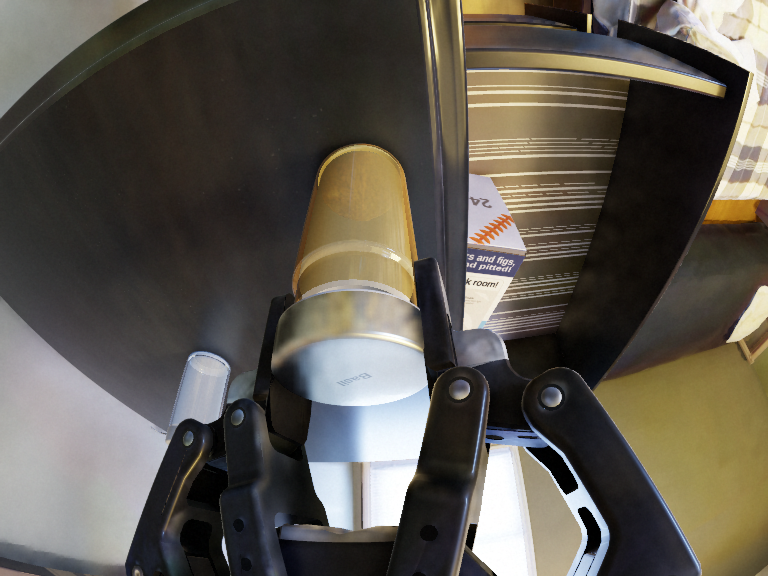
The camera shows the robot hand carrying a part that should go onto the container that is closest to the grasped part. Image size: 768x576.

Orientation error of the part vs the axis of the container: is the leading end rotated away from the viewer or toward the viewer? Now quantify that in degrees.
Toward, 2 degrees
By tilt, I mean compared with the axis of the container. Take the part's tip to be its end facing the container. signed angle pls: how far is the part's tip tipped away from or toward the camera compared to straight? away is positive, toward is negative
-2°
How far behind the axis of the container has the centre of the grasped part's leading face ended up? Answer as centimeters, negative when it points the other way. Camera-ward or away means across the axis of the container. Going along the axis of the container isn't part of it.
-0.37
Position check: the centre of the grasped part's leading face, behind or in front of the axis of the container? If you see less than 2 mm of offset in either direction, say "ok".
In front
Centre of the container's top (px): (355, 295)
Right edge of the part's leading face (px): (429, 337)
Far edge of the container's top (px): (354, 331)
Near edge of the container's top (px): (357, 247)
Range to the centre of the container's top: 11.4 cm
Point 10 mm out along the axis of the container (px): (355, 319)
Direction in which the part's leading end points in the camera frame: [-0.05, -0.77, 0.64]
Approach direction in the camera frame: [-0.03, -0.74, 0.67]
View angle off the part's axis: 58 degrees
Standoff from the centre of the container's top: 1.92 cm
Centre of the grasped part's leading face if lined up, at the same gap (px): (354, 344)
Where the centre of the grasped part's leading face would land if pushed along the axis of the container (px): (355, 287)
